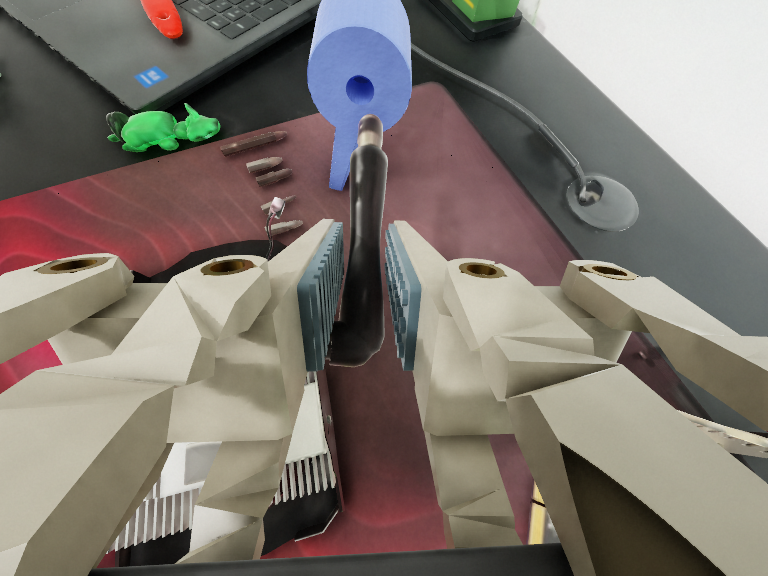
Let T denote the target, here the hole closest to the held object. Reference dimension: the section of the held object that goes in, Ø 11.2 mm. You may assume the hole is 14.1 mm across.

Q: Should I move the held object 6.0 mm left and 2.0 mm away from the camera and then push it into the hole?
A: Yes. It's already straight, so go ahead.
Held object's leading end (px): x=370, y=123
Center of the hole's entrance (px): x=360, y=90
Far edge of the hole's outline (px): x=359, y=104
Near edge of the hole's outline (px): x=360, y=75
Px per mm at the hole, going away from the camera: 2.1
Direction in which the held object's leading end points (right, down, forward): [0.02, -0.93, 0.38]
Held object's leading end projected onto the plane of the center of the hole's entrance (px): x=372, y=88
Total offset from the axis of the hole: 6.3 mm
